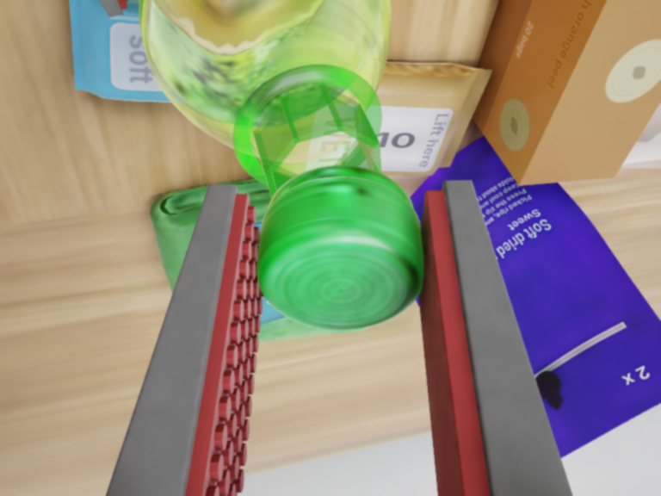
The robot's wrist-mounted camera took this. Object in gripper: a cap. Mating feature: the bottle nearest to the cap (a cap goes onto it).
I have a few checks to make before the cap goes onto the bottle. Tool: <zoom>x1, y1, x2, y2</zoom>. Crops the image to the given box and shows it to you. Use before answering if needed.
<zoom>230, 70, 470, 310</zoom>
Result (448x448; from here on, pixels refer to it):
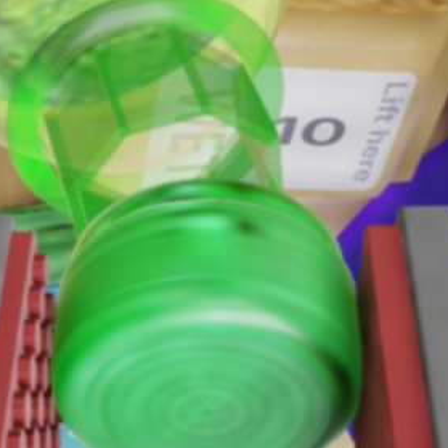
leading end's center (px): (206, 278)
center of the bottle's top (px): (179, 198)
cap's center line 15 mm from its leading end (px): (207, 394)
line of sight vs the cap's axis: 47.1 deg
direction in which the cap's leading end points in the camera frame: [0.01, -0.76, 0.64]

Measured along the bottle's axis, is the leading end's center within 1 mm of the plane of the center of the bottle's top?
no
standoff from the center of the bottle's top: 9.0 mm
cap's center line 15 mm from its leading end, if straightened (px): (249, 388)
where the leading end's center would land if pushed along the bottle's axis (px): (184, 220)

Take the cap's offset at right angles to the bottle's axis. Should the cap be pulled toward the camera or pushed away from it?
pulled

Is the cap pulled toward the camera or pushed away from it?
pushed

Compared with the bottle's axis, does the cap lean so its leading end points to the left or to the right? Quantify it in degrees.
right, 15.1 deg

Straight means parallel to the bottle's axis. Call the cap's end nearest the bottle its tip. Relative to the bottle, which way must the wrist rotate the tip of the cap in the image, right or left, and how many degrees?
Left, 15.1 degrees
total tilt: 15.4 deg
